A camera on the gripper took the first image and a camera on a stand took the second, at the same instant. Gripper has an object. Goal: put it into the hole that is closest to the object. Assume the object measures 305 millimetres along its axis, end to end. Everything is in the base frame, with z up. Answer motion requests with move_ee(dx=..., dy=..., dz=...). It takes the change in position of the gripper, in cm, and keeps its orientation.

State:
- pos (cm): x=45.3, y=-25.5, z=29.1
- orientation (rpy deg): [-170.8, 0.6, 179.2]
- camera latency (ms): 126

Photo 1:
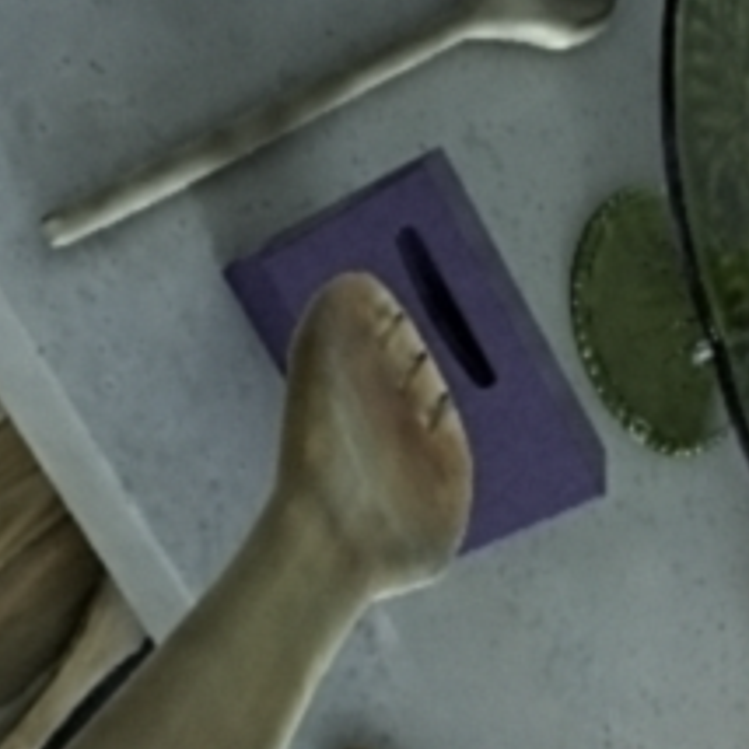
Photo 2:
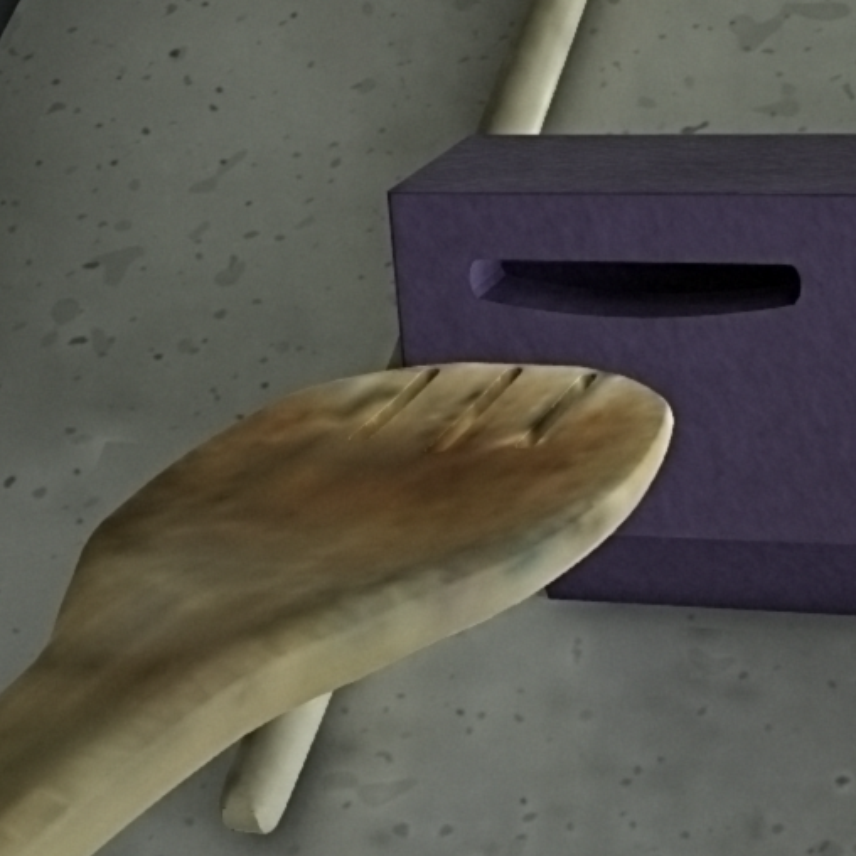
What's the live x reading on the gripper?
45.3 cm
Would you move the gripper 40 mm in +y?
move_ee(dx=0.0, dy=4.0, dz=0.0)
